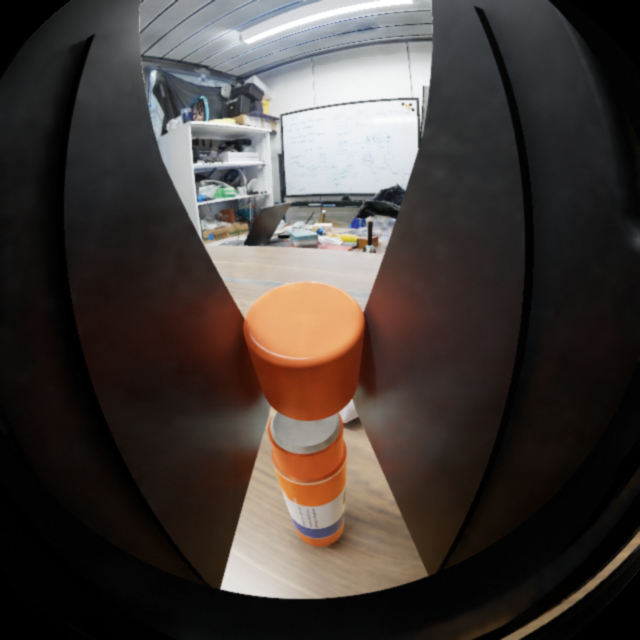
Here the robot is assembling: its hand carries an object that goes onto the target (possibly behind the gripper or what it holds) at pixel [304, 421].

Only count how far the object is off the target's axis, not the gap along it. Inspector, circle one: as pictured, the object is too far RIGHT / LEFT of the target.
Right
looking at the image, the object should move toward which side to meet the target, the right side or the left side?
the left side
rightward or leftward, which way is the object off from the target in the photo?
rightward
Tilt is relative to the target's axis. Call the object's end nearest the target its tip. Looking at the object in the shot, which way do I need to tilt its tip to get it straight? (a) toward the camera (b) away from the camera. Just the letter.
a
